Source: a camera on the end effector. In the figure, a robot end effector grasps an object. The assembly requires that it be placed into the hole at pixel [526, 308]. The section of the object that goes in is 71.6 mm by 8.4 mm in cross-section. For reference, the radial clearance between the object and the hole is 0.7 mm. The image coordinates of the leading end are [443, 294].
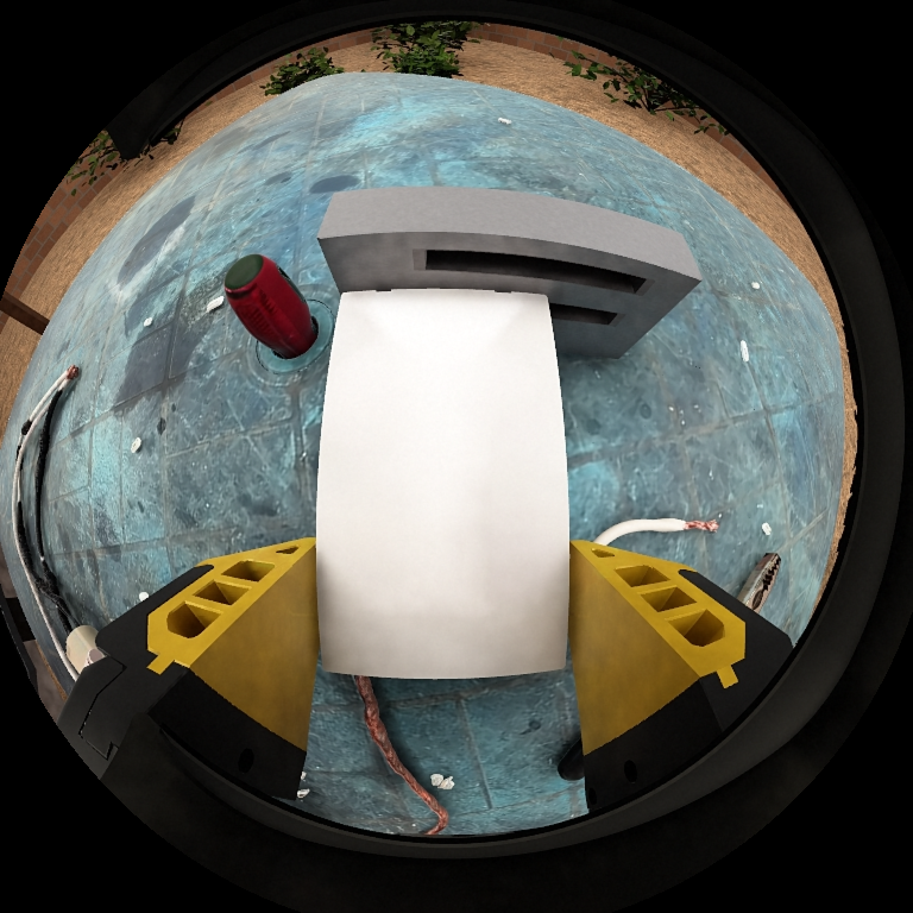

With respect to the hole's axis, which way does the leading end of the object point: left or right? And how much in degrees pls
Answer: 1° left

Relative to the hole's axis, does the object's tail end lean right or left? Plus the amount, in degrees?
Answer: 1° right

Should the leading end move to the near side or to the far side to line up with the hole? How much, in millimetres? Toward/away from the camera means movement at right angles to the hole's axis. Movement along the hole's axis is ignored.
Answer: 10.2 mm to the far side

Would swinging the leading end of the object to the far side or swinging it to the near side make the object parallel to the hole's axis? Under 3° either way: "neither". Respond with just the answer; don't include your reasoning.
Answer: neither

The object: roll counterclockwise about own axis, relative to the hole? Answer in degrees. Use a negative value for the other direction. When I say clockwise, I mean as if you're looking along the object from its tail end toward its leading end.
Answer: 1

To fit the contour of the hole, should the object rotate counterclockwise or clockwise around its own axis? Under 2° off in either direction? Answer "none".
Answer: none

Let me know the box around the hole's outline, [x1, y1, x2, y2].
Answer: [426, 295, 617, 323]

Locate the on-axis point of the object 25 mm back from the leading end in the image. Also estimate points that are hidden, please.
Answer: [443, 354]

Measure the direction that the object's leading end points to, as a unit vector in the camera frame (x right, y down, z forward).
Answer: [-0.01, -0.98, 0.20]

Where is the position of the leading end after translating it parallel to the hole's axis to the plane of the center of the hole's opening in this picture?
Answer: [443, 294]

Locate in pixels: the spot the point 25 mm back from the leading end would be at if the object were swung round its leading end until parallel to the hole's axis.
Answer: [442, 355]

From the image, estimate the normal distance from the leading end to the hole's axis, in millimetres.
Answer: 31.0
